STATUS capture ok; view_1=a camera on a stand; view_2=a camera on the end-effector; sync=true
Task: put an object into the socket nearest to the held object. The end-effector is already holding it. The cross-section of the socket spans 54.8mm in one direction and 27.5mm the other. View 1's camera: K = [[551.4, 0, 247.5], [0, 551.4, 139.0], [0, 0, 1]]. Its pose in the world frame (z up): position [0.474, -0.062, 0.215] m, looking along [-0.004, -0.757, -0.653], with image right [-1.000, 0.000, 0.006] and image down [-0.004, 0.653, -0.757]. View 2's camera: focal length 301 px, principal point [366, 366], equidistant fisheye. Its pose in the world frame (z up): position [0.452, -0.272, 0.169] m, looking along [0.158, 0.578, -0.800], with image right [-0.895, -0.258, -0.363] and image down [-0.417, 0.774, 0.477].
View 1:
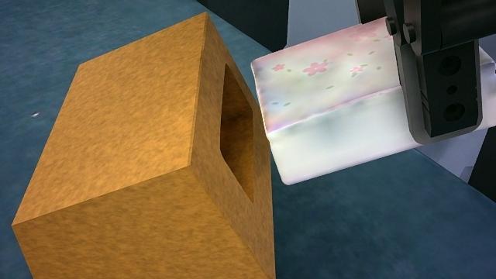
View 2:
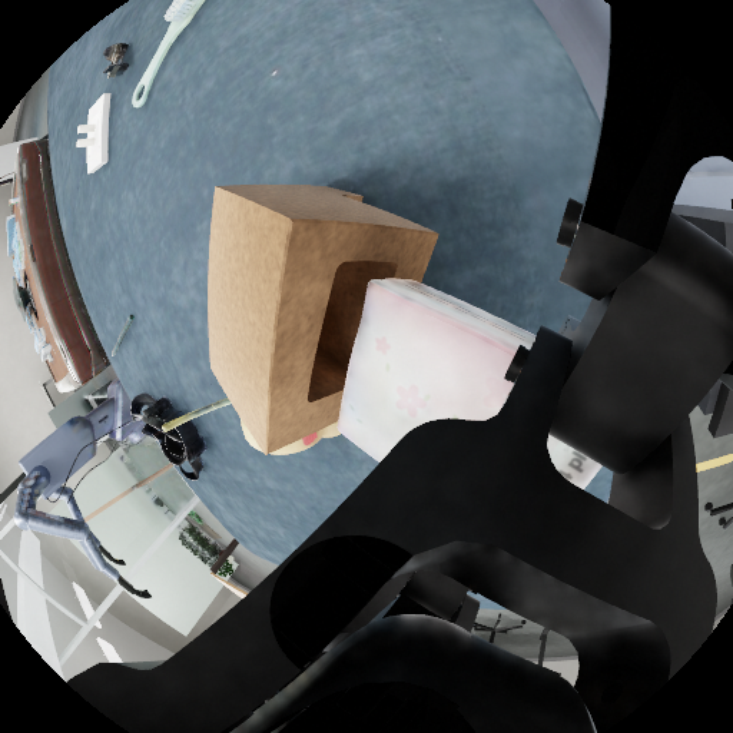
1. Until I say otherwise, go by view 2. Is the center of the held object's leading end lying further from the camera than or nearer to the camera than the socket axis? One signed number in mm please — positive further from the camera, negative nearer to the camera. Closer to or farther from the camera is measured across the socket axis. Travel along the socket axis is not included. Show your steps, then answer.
View 2: leading end at [369, 353], socket at [349, 336]
View 1: leading end at [264, 118], socket at [238, 127]
Let g be the gap along the axis, d the offset away from view 2's camera, and s the offset downward in view 2
s ≈ 0.3 mm
In view 2 it looks 8.6 mm out along the axis: 0.82 g + 0.57 d = 8.6
In view 1 it looks -0.1 mm across the axis (down is positive): 1.0 d - 0.03 s = -0.1
Solving: g = 10.6 mm, d = -0.1 mm
Final answer: -0.1
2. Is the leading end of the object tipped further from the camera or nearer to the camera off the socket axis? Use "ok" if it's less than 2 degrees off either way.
ok
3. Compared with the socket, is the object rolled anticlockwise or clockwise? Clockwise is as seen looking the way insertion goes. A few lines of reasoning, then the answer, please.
Across its leading end, its midline runs from [353, 415] to [390, 276]
Matched to the socket, that would run from [356, 413] to [386, 276]
So it's rolled about 4° clockwise
Final answer: Clockwise
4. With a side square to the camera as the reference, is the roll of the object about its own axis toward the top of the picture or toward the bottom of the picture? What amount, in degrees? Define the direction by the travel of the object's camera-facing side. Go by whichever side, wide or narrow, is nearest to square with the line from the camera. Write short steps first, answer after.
Across its leading end, its midline runs from [353, 415] to [390, 276]
Square to the camera, that would run from [330, 421] to [408, 285]
So it's rolled about 30° toward the bottom of the picture
Final answer: Down, 30 degrees
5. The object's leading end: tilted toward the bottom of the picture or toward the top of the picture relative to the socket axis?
Down
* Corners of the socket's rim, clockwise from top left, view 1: [224, 58], [252, 109], [253, 205], [218, 152]
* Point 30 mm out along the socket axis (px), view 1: [314, 101]
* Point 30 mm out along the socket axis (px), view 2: [414, 390]
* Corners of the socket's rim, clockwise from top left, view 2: [335, 261], [399, 260], [359, 383], [305, 405]
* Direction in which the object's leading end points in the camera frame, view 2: [-0.76, -0.46, 0.45]
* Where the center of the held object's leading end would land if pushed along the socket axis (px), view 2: [349, 336]
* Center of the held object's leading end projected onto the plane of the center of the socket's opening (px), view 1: [238, 127]
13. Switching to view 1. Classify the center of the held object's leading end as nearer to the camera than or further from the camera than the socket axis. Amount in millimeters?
Nearer, 0.3 mm
